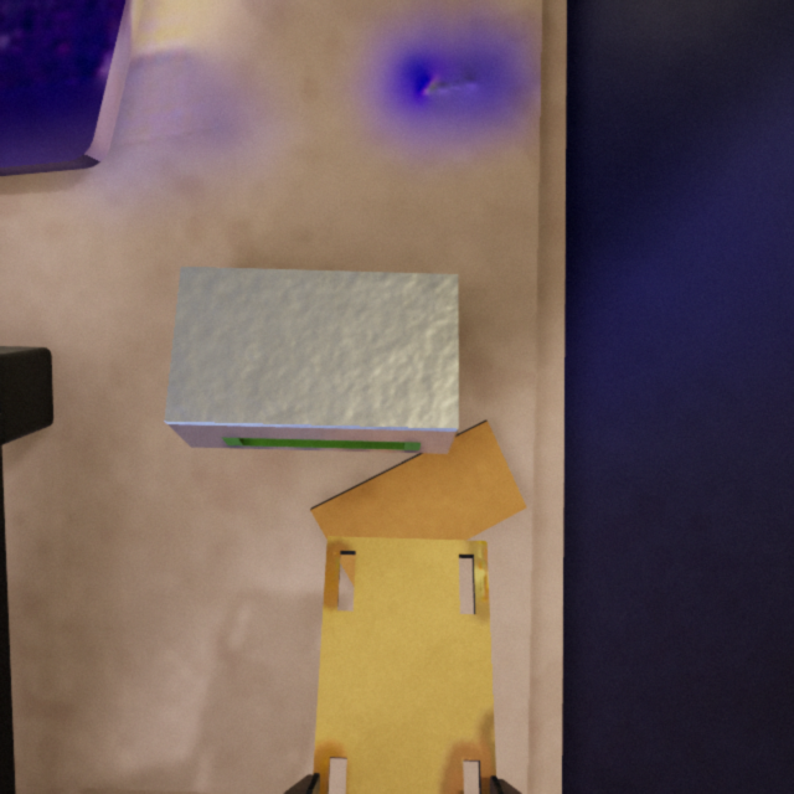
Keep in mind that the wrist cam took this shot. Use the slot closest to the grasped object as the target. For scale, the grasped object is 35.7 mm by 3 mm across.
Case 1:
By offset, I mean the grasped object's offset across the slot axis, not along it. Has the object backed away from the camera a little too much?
No

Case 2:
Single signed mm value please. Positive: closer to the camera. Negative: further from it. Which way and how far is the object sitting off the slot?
11.4

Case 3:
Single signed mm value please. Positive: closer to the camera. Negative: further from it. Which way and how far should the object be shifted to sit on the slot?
-11.4

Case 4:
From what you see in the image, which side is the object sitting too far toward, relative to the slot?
The right

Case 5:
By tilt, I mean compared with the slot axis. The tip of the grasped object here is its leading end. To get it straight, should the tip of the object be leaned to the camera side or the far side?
Lean it 12° to the camera side.

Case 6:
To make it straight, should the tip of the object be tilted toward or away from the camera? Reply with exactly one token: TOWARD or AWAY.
TOWARD

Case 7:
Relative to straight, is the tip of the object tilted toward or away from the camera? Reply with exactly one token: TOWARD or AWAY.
AWAY
